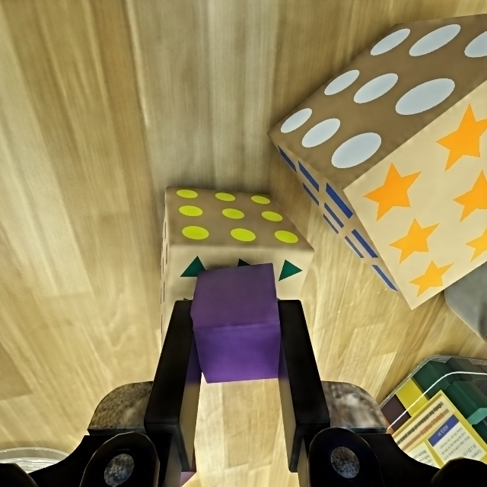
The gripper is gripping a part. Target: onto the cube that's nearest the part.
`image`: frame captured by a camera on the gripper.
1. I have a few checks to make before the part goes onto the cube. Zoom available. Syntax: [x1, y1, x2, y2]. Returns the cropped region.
[110, 150, 410, 450]
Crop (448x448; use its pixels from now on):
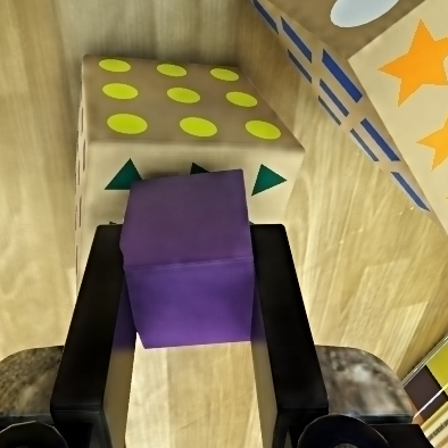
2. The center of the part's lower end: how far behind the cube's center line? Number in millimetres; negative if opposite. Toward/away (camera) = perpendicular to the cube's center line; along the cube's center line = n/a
-10.7
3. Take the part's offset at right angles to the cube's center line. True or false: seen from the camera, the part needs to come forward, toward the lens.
False
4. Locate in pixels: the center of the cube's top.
(187, 234)
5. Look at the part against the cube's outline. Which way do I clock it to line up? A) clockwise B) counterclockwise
A
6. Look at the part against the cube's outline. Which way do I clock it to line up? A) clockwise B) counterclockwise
A
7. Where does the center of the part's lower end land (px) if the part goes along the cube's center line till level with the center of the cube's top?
(190, 201)
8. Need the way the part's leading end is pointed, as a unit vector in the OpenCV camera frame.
[0.01, -0.57, 0.82]
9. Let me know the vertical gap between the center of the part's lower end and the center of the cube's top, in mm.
5.3 mm
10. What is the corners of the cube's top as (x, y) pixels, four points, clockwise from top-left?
(89, 144), (309, 151), (256, 296), (76, 310)
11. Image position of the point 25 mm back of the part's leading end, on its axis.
(193, 307)
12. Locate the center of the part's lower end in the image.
(195, 215)
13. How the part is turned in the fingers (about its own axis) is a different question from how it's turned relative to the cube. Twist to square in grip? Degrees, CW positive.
+8°
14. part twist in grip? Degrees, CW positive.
-8°
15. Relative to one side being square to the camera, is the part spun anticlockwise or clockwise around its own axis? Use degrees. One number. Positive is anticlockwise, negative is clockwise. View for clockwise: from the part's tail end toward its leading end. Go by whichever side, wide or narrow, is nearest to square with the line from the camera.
10
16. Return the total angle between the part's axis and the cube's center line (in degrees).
14°
